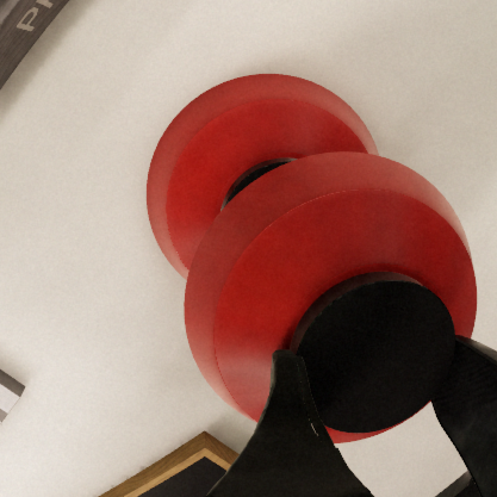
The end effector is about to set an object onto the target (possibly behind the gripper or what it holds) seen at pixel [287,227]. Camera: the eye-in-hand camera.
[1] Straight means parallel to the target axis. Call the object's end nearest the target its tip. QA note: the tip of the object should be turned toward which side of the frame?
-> Left

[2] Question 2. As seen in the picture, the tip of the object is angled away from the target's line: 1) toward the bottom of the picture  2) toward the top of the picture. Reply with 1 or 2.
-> 1

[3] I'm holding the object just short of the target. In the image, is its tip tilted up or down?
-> Down

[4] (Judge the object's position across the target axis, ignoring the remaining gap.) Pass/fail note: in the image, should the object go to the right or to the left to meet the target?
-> To the left

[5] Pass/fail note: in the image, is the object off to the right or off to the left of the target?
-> Off to the right

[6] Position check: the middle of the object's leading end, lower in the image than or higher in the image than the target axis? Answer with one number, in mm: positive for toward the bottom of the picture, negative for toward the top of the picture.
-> 24.2

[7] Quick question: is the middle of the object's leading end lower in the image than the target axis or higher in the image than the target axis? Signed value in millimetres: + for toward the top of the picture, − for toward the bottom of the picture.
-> -24.2
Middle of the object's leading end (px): (340, 308)
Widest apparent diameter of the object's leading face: 300 px
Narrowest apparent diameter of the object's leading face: 268 px
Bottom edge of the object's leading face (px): (325, 433)
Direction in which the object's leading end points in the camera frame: [-0.01, -0.17, 0.99]
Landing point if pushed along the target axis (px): (327, 288)
